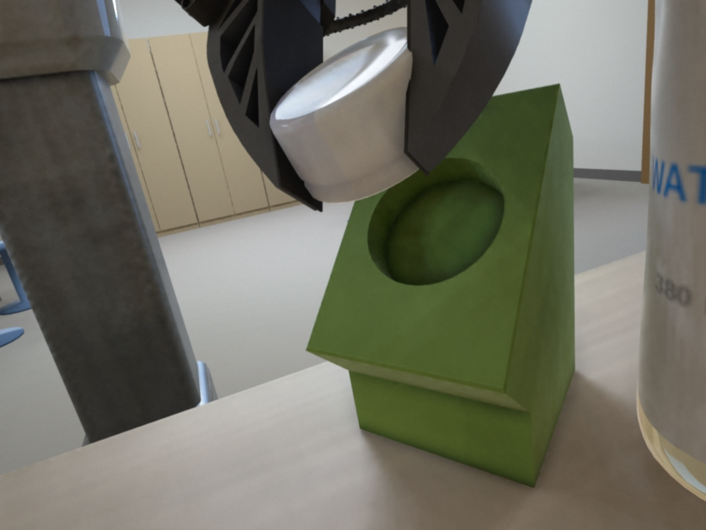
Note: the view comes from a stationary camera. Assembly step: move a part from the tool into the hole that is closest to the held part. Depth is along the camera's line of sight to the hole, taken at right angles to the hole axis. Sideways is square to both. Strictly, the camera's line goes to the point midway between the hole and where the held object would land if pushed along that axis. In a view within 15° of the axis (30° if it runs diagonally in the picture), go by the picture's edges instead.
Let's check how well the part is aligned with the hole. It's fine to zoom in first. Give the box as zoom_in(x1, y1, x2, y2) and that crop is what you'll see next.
zoom_in(230, 10, 580, 360)
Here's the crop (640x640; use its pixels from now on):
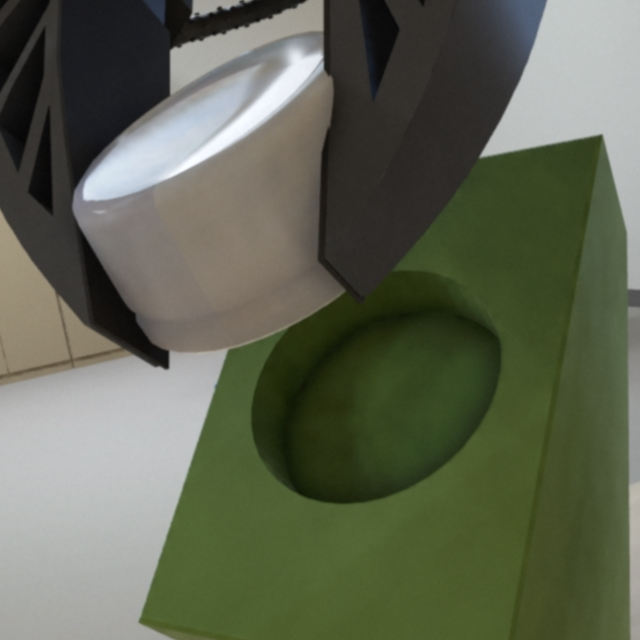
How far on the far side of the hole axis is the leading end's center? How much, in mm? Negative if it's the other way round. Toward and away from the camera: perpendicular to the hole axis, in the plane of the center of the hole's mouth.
0.3
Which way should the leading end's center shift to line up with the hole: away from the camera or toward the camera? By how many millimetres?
toward, 0.3 mm
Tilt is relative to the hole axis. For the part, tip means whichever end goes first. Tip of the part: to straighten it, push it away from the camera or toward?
Away
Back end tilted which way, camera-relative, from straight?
Away from the camera.
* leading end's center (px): (272, 255)
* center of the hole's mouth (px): (365, 381)
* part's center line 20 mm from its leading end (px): (200, 121)
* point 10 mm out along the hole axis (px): (340, 349)
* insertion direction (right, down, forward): [0.53, 0.42, 0.74]
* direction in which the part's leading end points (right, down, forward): [0.48, 0.67, 0.57]
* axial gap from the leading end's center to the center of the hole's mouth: 33.3 mm
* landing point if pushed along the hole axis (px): (368, 377)
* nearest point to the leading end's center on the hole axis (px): (269, 259)
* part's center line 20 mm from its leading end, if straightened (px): (190, 151)
